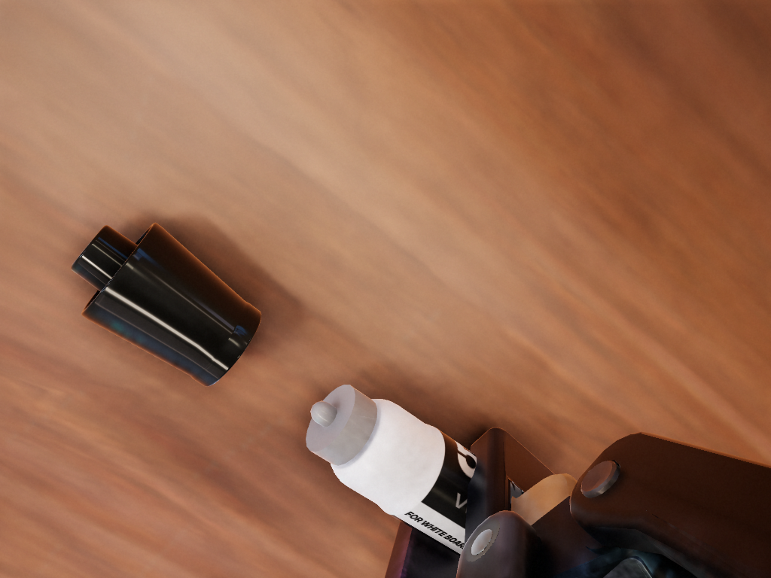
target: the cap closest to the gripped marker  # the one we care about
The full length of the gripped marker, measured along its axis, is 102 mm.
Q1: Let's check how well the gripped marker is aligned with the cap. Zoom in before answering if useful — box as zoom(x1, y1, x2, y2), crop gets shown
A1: zoom(170, 218, 530, 578)
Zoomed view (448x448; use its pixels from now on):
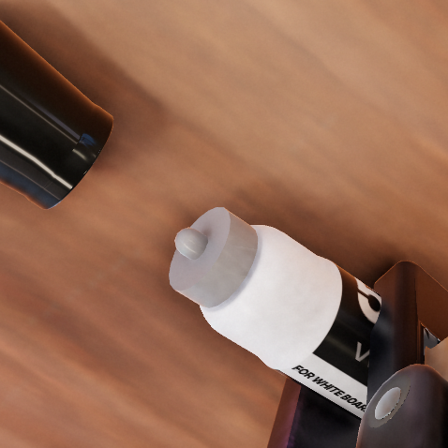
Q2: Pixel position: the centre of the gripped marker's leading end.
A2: (178, 234)
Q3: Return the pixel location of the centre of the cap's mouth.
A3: (78, 162)
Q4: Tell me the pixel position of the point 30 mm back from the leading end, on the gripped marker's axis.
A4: (332, 333)
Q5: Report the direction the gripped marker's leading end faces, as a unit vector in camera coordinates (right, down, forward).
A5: [-0.73, -0.56, -0.40]
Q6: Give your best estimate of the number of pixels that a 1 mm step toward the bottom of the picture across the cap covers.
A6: 7.5
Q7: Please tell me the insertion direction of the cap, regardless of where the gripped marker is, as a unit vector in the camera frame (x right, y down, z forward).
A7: [-0.73, -0.60, -0.33]
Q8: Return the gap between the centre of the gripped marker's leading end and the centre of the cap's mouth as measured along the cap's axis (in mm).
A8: 15.4 mm
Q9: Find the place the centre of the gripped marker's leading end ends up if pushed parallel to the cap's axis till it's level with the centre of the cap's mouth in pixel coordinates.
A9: (87, 170)
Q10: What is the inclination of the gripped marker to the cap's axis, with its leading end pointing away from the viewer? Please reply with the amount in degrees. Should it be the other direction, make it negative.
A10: -3
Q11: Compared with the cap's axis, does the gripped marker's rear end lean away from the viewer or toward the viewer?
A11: away
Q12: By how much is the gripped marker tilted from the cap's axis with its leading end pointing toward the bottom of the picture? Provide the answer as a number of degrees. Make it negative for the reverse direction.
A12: +2
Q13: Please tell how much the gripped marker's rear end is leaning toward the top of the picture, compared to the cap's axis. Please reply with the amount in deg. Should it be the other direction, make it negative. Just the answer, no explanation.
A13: +2
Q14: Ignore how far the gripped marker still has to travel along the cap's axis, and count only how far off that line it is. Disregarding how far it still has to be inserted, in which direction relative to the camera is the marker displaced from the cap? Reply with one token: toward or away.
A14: toward
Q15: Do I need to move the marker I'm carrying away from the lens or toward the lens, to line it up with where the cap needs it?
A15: I need to move it away from the lens.
